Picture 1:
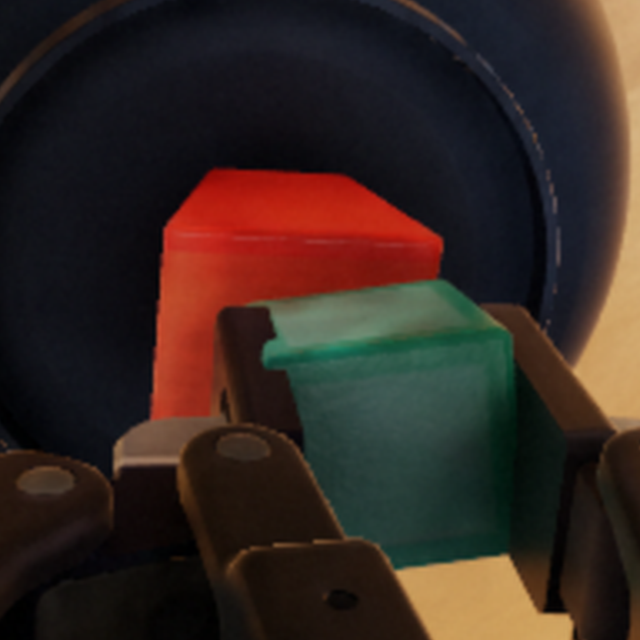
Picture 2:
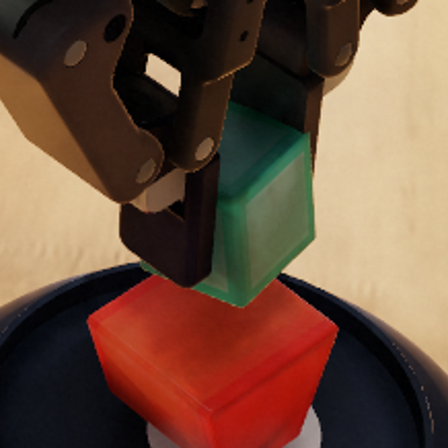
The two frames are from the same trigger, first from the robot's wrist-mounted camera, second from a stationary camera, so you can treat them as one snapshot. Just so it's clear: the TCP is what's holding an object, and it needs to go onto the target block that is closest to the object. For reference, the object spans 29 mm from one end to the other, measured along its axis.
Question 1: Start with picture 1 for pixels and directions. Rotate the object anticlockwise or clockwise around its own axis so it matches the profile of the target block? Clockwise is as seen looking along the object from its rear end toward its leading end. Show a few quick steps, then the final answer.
Across its leading end, its midline runs from (247, 400) to (455, 373)
Matched to the target block, that would run from (246, 382) to (455, 391)
So it's rolled about 10° anticlockwise
Final answer: Clockwise
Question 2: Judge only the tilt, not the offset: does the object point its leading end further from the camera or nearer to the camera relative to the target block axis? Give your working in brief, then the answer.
If it were straight, the object would be seen about 29° from end-on
It's seen about 19° from end-on
Its rear end leans 29 - 19 = 10° nearer to the camera, so its leading end points further from the camera
Final answer: Further
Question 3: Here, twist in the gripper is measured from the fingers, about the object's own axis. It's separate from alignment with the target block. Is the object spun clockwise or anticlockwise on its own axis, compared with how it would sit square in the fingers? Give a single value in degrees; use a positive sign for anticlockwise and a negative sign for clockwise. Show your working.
Across its leading end, its midline runs from (247, 400) to (455, 373)
Square in the fingers, that would run from (246, 385) to (455, 388)
So it's rolled about 8° anticlockwise
Final answer: 8
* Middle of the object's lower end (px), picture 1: (351, 387)
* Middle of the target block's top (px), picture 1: (293, 356)
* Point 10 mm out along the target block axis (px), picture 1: (303, 387)
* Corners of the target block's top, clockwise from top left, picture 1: (165, 226), (446, 239), (410, 475), (148, 467)
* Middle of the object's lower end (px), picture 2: (229, 254)
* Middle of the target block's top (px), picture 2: (213, 320)
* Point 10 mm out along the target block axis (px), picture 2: (217, 287)
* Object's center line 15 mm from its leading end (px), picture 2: (224, 198)
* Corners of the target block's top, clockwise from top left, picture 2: (85, 315), (216, 230), (341, 325), (210, 415)
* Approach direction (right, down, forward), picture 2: [-0.06, 0.70, 0.72]
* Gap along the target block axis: 14.5 mm
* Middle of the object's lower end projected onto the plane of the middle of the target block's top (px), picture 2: (224, 301)
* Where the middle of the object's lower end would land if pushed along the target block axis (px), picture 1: (333, 342)
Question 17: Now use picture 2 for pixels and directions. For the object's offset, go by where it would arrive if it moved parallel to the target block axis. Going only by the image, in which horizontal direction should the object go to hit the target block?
Leftward
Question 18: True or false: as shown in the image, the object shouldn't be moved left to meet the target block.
False
